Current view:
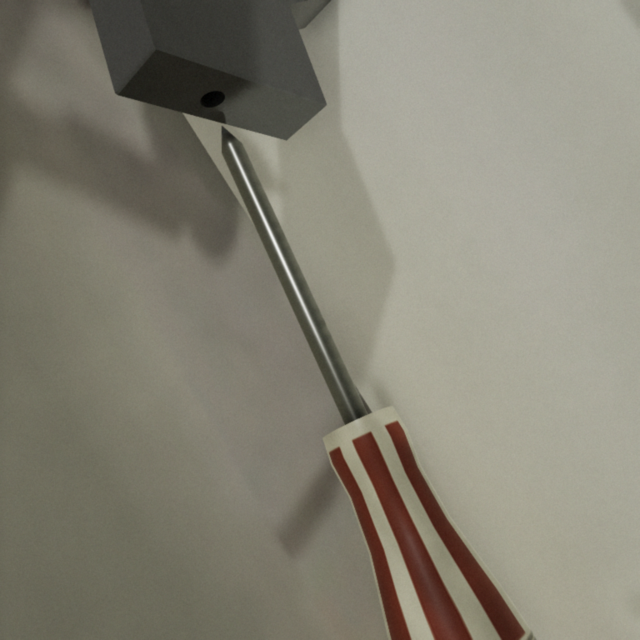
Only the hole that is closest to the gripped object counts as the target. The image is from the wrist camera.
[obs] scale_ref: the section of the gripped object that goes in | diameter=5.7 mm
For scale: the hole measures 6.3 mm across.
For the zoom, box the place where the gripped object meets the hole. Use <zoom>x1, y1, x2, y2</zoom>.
<zoom>150, 60, 330, 240</zoom>
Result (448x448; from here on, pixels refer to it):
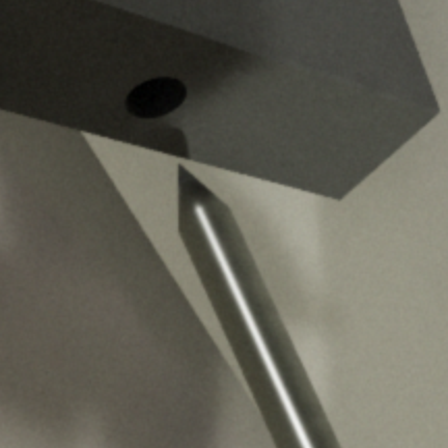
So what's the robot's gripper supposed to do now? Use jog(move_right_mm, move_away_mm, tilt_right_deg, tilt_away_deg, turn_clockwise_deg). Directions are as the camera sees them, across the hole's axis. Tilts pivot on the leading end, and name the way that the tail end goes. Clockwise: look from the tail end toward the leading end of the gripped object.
jog(-0.1, -0.2, -6, -4, 0)
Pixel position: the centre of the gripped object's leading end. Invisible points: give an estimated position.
(177, 161)
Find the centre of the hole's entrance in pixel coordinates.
(155, 98)
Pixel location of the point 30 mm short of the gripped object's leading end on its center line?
(297, 426)
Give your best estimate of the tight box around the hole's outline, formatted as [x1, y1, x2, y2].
[124, 77, 186, 118]
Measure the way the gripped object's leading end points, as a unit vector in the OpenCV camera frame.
[-0.41, -0.89, 0.22]
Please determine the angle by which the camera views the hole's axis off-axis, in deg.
55.0 degrees
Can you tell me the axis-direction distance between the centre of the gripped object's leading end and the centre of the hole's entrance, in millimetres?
7.5 mm
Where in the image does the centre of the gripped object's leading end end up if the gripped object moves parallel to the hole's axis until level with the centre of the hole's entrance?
(157, 99)
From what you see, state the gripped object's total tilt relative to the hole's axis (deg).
7.2 degrees
